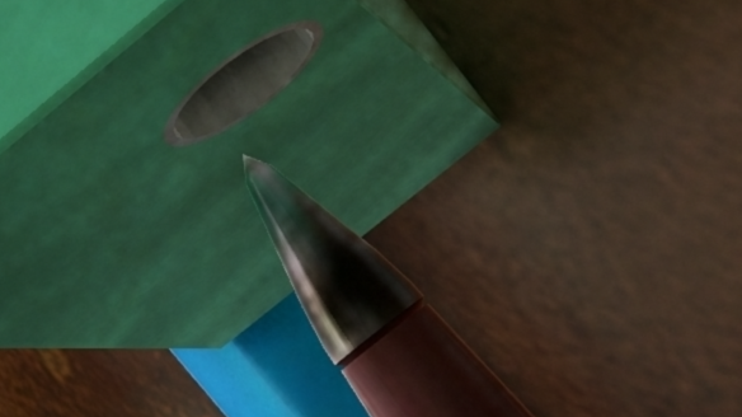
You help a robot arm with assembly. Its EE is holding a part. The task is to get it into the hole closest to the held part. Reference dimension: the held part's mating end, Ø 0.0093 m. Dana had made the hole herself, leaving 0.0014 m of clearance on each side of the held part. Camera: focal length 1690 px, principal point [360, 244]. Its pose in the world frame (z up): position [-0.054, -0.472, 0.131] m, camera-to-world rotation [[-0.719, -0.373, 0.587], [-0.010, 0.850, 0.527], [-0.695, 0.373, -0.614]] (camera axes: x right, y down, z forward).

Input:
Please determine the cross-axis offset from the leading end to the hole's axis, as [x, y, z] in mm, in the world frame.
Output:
[-3.1, -4.6, 0.4]
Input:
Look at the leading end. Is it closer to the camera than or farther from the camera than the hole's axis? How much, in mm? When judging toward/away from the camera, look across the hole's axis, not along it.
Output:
farther, 4.6 mm
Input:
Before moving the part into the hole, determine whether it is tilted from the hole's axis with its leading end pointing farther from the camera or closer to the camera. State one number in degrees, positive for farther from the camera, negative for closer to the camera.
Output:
-7
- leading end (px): [242, 154]
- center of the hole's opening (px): [244, 84]
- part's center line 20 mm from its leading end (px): [409, 370]
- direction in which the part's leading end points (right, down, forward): [-0.61, -0.79, 0.07]
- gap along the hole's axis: 2.7 mm
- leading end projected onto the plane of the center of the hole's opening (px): [221, 125]
